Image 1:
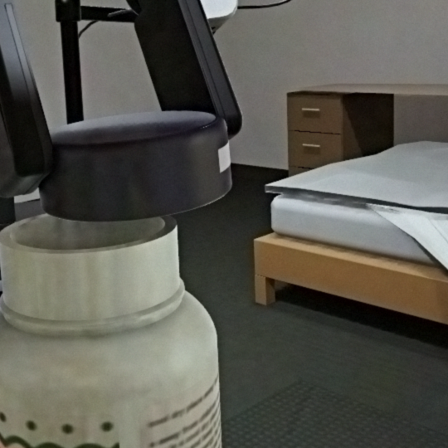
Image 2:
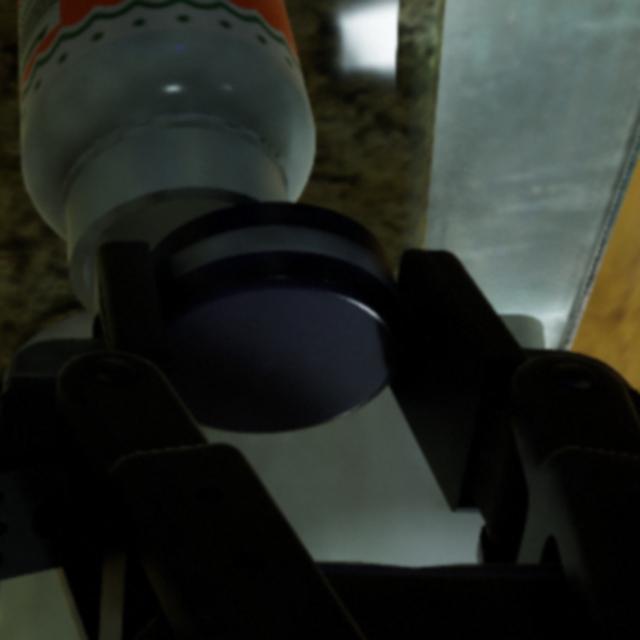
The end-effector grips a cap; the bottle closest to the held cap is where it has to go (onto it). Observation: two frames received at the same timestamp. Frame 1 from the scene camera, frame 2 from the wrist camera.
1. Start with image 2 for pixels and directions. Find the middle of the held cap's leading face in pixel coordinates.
x=261, y=288

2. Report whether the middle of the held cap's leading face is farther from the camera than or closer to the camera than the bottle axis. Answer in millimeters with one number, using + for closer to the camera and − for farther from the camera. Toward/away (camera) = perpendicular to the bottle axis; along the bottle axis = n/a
-2.2

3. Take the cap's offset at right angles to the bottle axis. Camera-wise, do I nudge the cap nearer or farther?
nearer

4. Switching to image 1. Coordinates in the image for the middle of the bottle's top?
x=88, y=227

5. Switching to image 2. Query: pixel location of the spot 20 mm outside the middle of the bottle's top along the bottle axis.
x=196, y=371

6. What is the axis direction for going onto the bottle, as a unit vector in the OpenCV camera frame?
[-0.05, -0.77, 0.64]

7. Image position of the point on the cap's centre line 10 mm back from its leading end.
x=266, y=340

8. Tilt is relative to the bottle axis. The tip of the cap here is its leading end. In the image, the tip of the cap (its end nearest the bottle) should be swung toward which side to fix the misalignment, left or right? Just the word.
left

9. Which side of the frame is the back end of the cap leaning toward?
Left

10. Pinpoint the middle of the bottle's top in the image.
x=182, y=267

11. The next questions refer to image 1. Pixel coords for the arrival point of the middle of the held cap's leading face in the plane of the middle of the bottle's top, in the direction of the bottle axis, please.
x=138, y=217

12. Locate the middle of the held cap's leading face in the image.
x=137, y=194

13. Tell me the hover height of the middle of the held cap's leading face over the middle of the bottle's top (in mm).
4.9 mm

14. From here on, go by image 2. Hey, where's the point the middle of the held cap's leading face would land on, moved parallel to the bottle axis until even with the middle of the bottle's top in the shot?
x=257, y=264

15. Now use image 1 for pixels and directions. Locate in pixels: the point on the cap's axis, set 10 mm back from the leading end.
x=131, y=148
